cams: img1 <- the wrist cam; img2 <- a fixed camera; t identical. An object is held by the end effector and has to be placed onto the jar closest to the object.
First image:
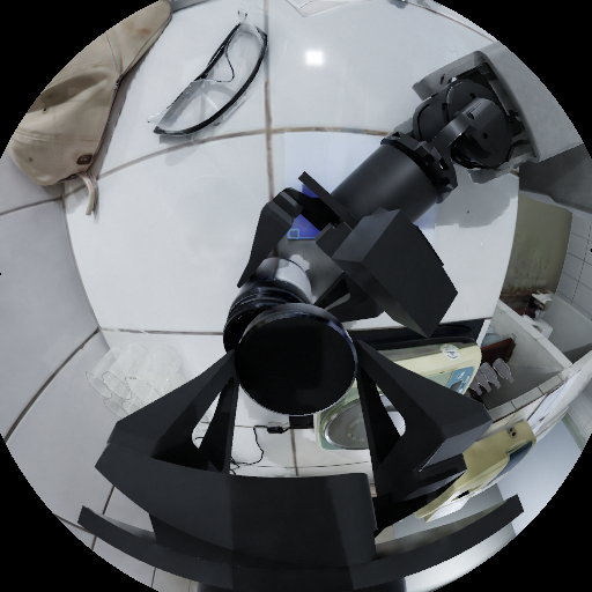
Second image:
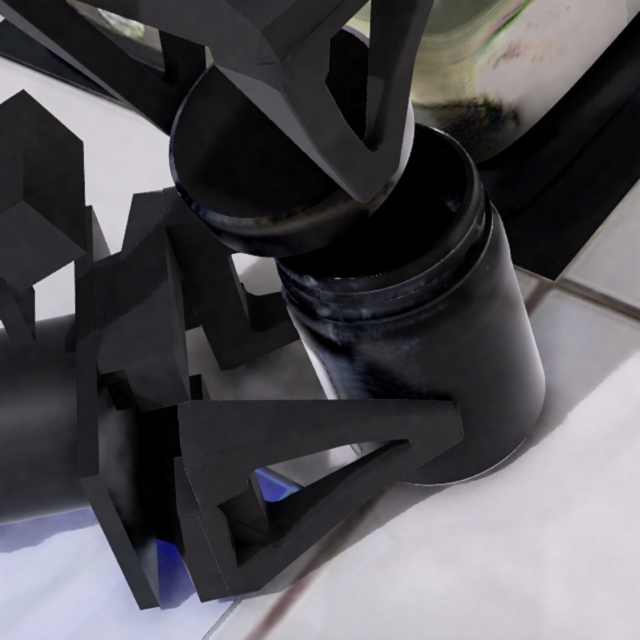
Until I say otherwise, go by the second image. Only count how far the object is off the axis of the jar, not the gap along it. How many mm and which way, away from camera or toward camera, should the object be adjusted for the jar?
13 mm toward the camera.
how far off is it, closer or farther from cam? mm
farther, 13 mm
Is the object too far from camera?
Yes
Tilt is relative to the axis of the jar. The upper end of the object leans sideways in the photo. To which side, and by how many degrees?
Left, 10°
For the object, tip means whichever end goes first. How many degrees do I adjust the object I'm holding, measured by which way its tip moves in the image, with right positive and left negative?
-10°
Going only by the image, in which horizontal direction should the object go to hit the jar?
Rightward
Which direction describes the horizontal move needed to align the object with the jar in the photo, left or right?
Right
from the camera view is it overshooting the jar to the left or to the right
to the left
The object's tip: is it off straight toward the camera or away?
Away, by 7°.
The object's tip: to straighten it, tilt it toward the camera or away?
Toward, by 7°.
